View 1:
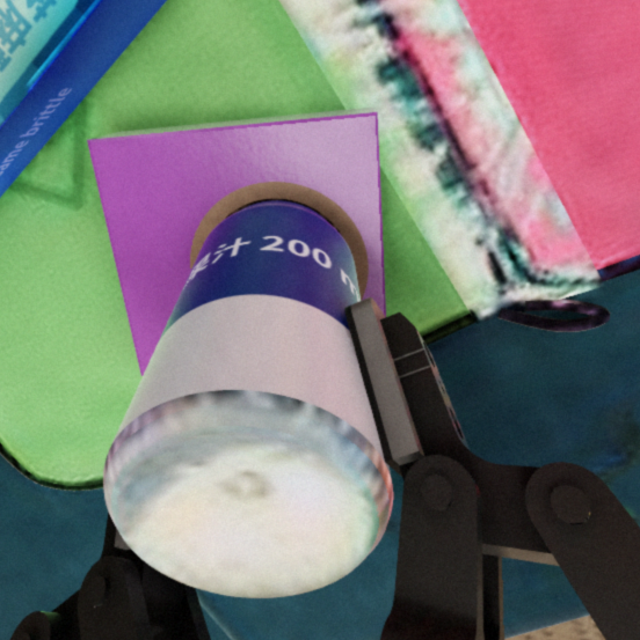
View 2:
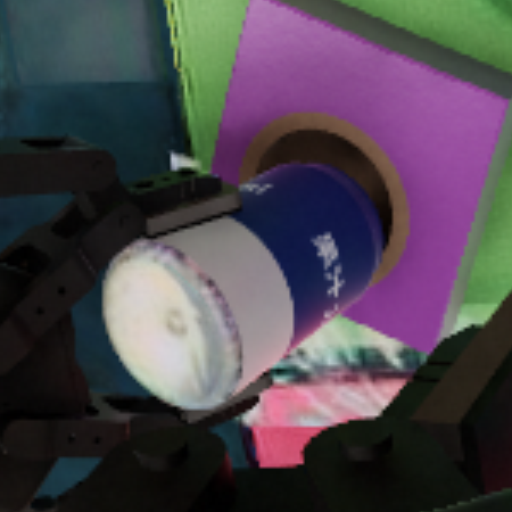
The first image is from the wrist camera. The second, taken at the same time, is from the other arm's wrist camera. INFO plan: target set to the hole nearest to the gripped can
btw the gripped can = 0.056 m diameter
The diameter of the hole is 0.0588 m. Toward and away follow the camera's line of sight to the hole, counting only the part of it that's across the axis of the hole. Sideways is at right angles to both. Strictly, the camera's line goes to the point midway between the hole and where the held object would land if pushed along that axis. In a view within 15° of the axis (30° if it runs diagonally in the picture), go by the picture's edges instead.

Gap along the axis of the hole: 10 mm
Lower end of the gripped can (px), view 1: (278, 261)
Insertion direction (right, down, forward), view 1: [0.10, -0.31, 0.94]
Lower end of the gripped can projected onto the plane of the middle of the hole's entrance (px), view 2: (337, 217)
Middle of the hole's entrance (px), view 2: (321, 204)
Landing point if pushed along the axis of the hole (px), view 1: (281, 251)
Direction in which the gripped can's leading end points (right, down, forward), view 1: [0.05, -0.43, 0.90]

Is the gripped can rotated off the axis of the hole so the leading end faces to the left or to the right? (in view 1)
Left

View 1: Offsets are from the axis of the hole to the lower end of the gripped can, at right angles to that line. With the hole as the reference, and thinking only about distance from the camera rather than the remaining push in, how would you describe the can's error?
Closer to the camera than the target
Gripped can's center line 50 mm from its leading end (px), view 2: (250, 275)
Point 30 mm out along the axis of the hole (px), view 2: (287, 232)
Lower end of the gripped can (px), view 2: (327, 226)

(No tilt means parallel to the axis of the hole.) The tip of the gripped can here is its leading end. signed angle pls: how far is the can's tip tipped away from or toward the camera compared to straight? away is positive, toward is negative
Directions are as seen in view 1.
-6°

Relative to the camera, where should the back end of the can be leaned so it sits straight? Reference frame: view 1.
Toward the camera
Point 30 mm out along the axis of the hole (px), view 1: (266, 303)
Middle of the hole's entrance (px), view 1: (277, 269)
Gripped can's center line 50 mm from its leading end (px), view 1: (266, 347)
